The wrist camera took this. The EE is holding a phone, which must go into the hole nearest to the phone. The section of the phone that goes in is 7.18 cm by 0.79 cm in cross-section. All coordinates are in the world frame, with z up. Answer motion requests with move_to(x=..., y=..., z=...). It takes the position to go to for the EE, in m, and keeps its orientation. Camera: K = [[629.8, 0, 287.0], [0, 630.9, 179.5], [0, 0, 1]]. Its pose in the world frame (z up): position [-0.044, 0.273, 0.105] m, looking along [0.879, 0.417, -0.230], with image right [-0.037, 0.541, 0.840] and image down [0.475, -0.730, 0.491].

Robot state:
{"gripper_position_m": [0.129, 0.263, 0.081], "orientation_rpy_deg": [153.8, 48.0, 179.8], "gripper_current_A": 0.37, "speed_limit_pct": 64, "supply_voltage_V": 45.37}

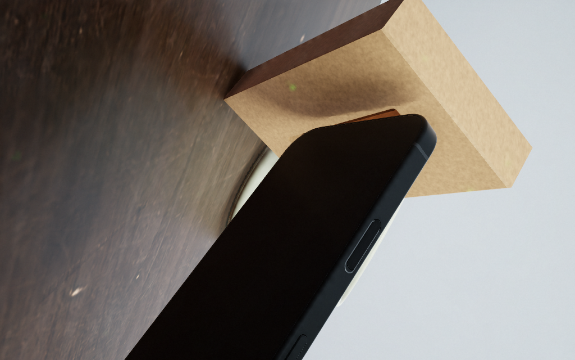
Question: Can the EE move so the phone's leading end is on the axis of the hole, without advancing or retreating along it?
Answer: move_to(x=0.154, y=0.263, z=0.069)

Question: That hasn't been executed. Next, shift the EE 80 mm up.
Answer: move_to(x=0.129, y=0.263, z=0.161)
